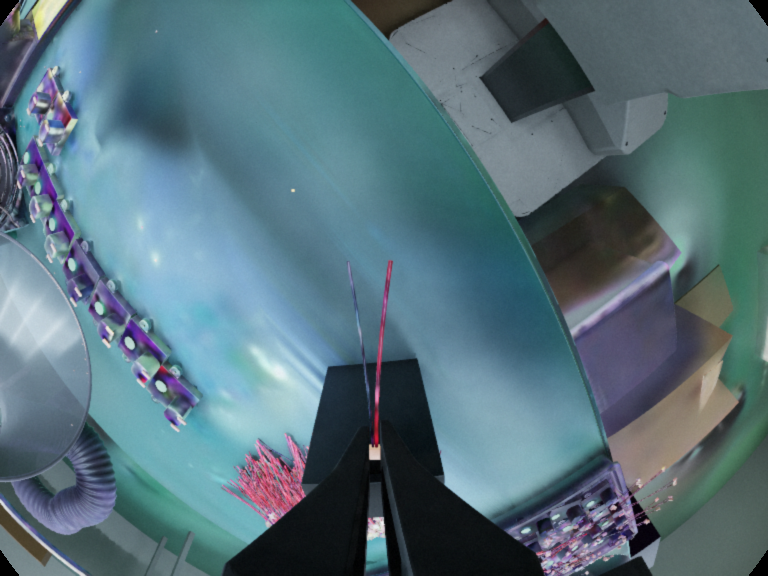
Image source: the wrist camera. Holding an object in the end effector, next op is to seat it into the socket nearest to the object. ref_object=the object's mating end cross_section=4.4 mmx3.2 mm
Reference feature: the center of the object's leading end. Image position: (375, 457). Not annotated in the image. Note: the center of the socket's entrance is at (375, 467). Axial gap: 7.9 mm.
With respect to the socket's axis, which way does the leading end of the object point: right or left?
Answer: Left

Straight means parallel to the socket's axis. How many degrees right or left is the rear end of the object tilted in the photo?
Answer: 6° right.

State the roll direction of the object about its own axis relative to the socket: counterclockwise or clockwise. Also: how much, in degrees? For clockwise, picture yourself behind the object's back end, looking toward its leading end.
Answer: Unclear from this view: somewhere between 16° clockwise and 13° counterclockwise. A closer look or another angle would help.

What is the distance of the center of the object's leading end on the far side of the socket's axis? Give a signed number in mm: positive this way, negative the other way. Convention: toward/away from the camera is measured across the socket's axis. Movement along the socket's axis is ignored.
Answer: -2

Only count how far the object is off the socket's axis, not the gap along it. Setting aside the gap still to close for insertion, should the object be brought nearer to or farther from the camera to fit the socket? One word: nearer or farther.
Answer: farther

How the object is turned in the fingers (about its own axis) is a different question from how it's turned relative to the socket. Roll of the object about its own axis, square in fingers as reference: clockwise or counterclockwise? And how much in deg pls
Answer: Unclear from this view: somewhere between 27° clockwise and 2° counterclockwise. I'd look again from closer, or from another side.

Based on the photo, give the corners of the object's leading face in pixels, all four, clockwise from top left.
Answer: (369, 454), (381, 454), (381, 460), (369, 460)

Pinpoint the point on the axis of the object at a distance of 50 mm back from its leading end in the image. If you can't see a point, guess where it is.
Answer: (372, 337)

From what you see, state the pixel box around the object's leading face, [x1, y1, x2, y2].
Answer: [369, 454, 381, 460]

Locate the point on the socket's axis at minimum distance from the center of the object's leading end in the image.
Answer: (373, 454)

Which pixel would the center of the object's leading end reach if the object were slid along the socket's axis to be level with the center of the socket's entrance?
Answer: (377, 470)

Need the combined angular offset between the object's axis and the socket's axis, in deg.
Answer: 6°
